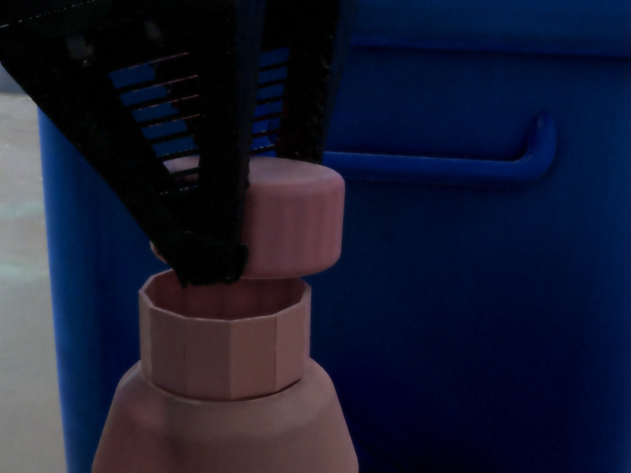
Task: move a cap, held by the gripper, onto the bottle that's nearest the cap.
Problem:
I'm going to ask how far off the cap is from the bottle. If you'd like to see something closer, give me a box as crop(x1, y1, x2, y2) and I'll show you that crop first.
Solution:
crop(60, 100, 410, 450)
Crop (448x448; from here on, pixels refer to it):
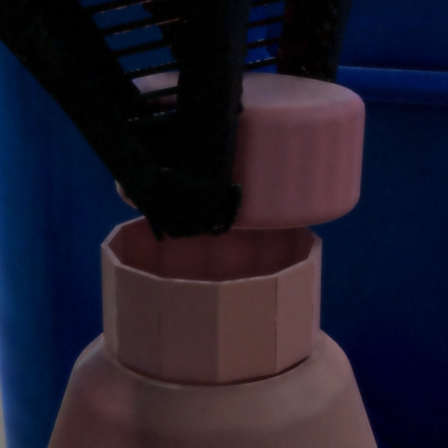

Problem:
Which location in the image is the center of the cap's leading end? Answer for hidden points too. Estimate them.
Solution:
[237, 201]

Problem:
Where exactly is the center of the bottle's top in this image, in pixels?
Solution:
[212, 242]

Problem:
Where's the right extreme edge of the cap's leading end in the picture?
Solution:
[354, 206]

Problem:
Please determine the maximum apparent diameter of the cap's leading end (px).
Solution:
236

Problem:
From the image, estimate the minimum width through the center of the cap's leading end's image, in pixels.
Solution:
55

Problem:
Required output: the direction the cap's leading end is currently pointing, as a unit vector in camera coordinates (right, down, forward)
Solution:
[-0.06, 0.98, 0.21]

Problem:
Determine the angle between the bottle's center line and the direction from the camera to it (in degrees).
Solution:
69

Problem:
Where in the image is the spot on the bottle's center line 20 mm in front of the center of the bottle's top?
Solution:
[211, 154]

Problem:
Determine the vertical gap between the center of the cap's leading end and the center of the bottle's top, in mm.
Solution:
6.5

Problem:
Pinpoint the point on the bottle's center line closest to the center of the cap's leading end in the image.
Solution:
[211, 214]

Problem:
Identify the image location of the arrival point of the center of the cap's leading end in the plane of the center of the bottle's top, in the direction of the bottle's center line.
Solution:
[237, 228]

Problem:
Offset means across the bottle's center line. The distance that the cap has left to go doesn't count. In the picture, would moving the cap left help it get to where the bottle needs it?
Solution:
Yes

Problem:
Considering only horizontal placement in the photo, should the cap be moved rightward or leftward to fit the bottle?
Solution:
It should be moved leftward.

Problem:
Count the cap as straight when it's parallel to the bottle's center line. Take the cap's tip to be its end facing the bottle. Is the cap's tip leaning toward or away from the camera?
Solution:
It's leaning toward the camera.

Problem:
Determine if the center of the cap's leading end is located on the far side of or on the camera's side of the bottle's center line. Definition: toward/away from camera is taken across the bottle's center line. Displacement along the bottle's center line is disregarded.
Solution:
Far side

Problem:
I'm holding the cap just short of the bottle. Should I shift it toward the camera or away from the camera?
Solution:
I should shift it toward the camera.

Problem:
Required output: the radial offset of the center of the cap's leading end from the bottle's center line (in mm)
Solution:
10.0
